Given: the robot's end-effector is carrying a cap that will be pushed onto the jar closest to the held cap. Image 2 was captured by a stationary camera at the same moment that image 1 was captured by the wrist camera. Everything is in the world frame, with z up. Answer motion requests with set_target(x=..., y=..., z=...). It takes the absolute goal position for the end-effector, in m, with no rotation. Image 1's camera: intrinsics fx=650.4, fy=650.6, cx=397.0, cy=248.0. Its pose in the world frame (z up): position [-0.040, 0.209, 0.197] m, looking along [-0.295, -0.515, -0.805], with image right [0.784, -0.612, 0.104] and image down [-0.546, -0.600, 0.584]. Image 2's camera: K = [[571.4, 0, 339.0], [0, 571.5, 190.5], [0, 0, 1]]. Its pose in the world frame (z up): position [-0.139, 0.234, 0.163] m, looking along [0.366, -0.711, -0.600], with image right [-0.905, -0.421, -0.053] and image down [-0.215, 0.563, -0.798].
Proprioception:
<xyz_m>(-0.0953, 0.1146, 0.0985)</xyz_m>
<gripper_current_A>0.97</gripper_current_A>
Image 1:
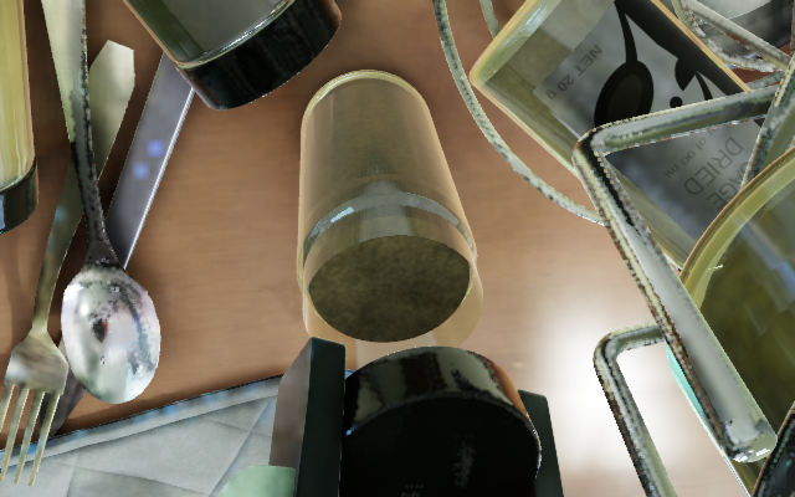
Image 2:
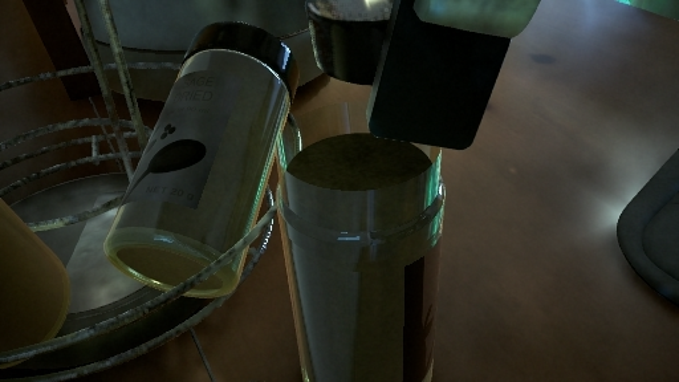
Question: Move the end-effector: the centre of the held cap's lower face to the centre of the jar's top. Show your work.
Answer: Now at (-0.0953, 0.1146, 0.0985)
Move by (0.0074, 0.0146, -0.0289)
x: -0.0953 + 0.0074 = -0.0879
y: 0.1146 + 0.0146 = 0.1292
z: 0.0985 - 0.0289 = 0.0696
So: set_target(x=-0.0879, y=0.1292, z=0.0696)
